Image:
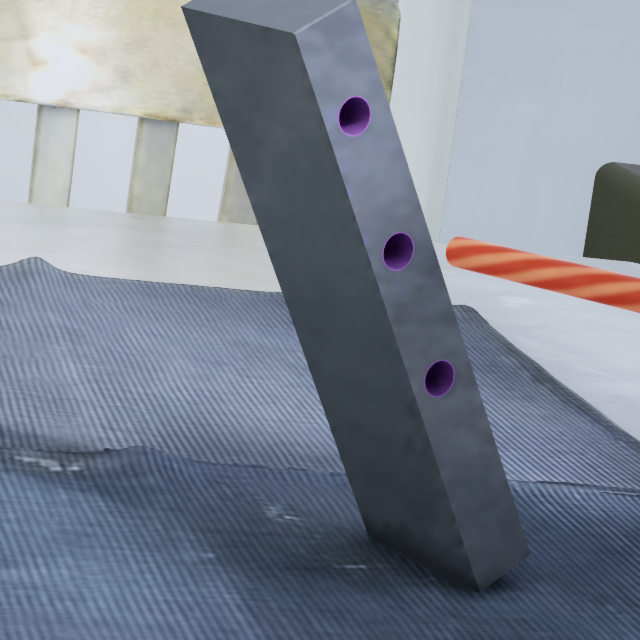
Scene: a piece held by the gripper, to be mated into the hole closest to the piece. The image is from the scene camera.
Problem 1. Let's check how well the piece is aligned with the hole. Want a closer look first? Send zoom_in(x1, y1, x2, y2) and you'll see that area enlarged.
zoom_in(320, 150, 500, 330)
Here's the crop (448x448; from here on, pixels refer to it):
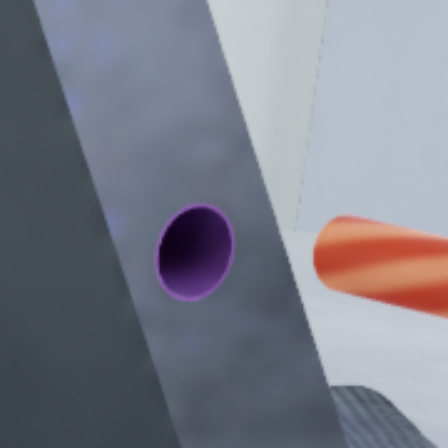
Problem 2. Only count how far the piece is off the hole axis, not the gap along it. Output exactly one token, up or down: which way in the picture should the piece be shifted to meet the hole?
down
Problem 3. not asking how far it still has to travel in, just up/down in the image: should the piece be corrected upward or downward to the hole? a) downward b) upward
a
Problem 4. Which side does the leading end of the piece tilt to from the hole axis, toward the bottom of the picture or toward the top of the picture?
down
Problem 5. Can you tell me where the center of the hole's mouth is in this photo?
(194, 252)
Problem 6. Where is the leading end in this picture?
(340, 252)
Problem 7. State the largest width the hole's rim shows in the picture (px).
93 px
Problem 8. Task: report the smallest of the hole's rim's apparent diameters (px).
70 px
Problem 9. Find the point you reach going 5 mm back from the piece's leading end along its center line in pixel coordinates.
(369, 259)
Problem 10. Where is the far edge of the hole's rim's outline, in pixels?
(228, 263)
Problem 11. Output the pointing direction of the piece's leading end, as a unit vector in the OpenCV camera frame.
[-0.59, -0.18, 0.78]
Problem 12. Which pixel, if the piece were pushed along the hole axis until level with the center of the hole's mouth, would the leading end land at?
(208, 208)
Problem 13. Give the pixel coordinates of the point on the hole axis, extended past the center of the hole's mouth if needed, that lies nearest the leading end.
(326, 296)
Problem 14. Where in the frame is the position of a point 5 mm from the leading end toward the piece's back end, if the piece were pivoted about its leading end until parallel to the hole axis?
(369, 261)
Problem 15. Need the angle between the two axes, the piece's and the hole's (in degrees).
3°
